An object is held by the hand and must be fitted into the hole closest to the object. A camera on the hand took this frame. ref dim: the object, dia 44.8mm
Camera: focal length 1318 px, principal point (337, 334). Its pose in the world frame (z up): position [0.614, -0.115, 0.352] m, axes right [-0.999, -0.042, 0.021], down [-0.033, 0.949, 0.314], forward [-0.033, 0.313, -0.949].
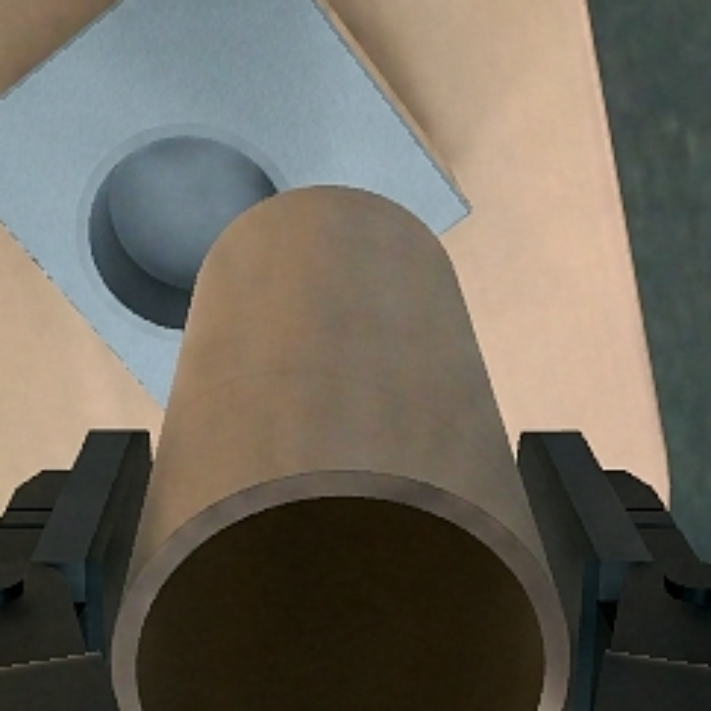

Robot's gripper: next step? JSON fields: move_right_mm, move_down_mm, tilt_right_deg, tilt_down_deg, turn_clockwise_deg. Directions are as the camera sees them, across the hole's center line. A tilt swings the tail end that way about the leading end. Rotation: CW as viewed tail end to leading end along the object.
{"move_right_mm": -31.0, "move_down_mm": 8.7, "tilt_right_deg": 0, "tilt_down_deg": -4, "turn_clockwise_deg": 0}

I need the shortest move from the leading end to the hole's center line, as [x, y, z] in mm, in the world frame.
[30.6, 10.0, 0.0]

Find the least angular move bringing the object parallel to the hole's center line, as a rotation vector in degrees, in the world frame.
[4, 0, 0]

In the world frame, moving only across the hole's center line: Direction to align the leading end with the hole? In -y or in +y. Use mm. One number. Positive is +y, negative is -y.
+10.0

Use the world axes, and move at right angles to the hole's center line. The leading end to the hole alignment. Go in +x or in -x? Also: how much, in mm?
30.6 mm +x

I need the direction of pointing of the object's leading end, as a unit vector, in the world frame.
[0.00, -0.06, -1.00]
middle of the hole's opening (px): (189, 235)
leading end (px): (327, 315)
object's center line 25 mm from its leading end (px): (329, 375)
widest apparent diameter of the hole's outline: 202 px
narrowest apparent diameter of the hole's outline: 192 px
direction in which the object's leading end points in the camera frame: [-0.02, -0.37, 0.93]
